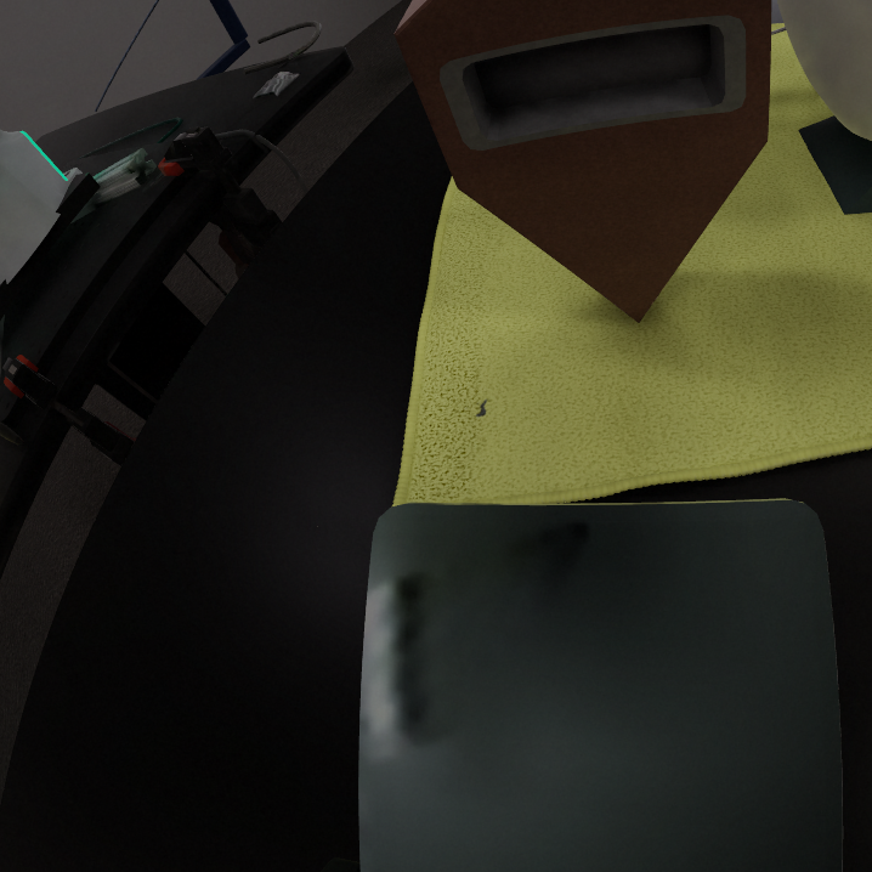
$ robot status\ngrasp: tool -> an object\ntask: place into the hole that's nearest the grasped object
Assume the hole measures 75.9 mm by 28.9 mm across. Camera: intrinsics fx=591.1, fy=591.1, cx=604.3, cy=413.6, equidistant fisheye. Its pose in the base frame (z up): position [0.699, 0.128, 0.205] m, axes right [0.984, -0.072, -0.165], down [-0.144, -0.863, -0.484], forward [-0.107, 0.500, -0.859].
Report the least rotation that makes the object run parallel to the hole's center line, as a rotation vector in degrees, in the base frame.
[-4, 0, 4]

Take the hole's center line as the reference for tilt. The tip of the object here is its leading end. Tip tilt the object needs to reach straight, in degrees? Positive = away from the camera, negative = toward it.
+4°

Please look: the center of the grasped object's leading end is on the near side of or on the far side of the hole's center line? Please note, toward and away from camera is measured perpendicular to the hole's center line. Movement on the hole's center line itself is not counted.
Far side

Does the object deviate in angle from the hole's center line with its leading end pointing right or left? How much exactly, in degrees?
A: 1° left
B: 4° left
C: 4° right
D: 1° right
C

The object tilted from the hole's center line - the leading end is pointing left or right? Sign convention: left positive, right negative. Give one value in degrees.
-4

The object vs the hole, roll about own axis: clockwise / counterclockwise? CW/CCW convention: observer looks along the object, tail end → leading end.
Clockwise

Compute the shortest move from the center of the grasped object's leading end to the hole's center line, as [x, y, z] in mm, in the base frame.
[9.7, 0.0, 9.3]

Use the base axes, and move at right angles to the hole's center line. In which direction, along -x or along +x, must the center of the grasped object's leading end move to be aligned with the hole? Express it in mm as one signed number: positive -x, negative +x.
-10
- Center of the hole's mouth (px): (597, 81)
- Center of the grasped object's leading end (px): (597, 518)
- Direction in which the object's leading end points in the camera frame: [-0.01, -0.90, 0.44]
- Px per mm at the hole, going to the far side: 2.9
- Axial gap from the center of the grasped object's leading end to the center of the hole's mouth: 126 mm
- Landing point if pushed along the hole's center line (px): (570, 112)
